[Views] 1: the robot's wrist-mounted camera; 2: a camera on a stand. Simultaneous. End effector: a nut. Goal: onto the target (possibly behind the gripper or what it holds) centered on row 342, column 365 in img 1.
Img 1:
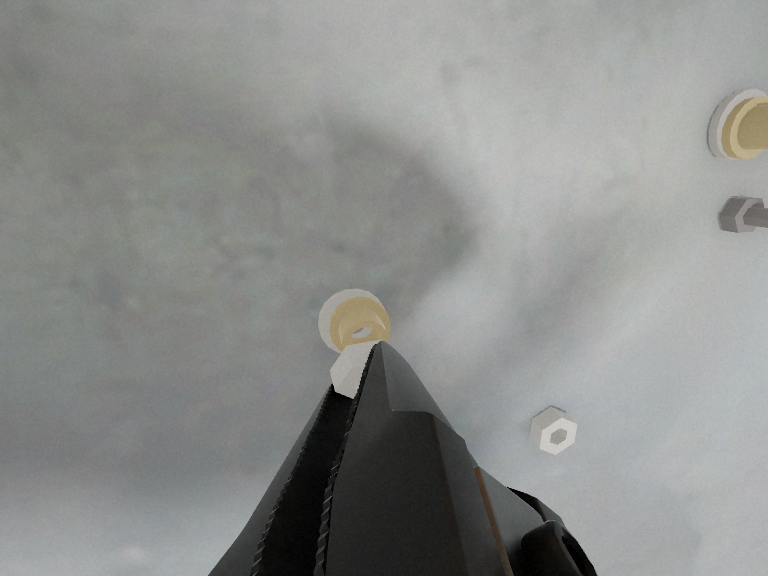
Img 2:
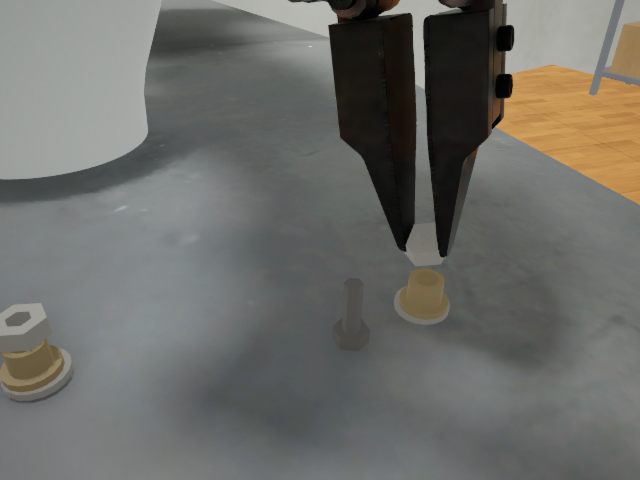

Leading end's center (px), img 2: (427, 250)
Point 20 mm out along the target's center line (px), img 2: (436, 216)
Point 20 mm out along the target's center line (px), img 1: (386, 398)
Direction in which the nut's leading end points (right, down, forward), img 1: [-0.27, -0.59, 0.76]
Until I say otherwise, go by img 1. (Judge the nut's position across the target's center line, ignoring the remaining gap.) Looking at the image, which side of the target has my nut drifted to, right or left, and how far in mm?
Left, 1.6 mm
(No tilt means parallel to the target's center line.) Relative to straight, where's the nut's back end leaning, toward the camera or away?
It's leaning away from the camera.
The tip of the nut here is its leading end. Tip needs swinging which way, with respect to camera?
Away from the camera.
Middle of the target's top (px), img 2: (426, 278)
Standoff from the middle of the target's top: 8.5 mm
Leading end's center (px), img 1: (364, 363)
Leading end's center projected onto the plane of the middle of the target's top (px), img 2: (424, 275)
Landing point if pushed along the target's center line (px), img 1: (357, 343)
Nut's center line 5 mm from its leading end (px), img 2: (425, 237)
